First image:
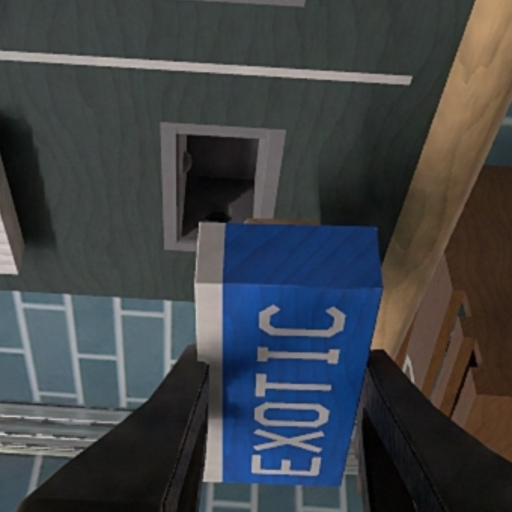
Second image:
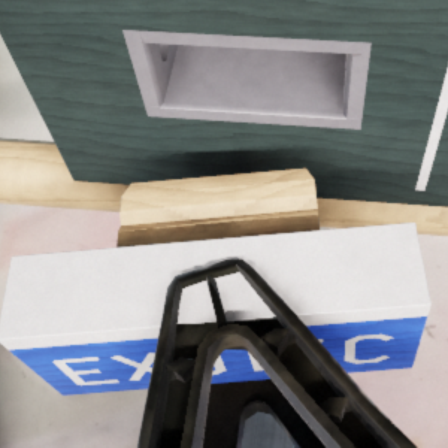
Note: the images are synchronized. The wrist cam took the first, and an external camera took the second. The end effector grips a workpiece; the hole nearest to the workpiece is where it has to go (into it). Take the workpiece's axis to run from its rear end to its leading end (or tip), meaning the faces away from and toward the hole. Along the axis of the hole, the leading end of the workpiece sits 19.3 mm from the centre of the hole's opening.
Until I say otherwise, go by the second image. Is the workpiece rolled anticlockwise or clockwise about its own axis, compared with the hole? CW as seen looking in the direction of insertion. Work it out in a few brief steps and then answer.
Across its leading end, its midline runs from (136, 201) to (310, 186)
Matched to the hole, that would run from (135, 199) to (310, 188)
So it's rolled about 3° anticlockwise
Answer: anticlockwise
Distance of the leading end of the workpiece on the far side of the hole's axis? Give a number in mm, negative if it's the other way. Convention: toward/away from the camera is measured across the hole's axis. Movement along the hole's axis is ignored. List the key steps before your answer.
The second image: leading end at (223, 194), hole at (249, 82)
The first image: leading end at (278, 274), hole at (219, 195)
Let g be the gap along the axis, d the offset away from the second image's camera, and s the offset to the right in the second image
s ≈ -1.7 mm
In the second image it looks 24.9 mm out along the axis: 0.76 g + 0.65 d = 24.9
In the first image it looks 15.2 mm across the axis (right is positive): 0.99 d + 0.17 s = 15.2
Solving: g = 19.4 mm, d = 15.6 mm
Answer: 15.6
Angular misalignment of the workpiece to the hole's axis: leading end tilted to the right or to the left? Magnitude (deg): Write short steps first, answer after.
Leading end at (223, 194)
30 mm back along its center line: (224, 325)
If it were straight, that would be at (200, 325)
The difference has a component of 23.8 px to the right
At about 5.16 px/mm, that's 23.8 / 5.16 = 4.6 mm
Its rear end leans asin(4.6 / 30) = 9° that way, so its leading end points to the left
Answer: 9 deg left
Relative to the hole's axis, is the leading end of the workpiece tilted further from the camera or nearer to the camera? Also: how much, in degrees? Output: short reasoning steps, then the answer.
If it were straight, the workpiece would be seen about 59° from end-on
It's seen about 58° from end-on
Its rear end leans 59 - 58 = 1° nearer to the camera, so its leading end points further from the camera
Answer: 1 deg further
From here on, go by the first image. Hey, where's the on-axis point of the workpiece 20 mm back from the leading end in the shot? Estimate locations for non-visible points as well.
(278, 340)
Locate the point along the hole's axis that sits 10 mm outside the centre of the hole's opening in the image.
(217, 228)
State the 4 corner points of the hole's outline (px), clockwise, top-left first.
(177, 135), (267, 140), (254, 246), (178, 241)
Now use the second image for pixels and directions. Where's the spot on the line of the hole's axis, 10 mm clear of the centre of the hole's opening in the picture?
(243, 119)
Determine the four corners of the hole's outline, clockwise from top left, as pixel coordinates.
(145, 44), (350, 55), (344, 117), (161, 106)
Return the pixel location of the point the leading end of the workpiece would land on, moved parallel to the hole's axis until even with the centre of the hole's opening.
(235, 124)
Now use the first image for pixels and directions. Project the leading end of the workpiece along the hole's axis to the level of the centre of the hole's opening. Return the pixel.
(279, 209)
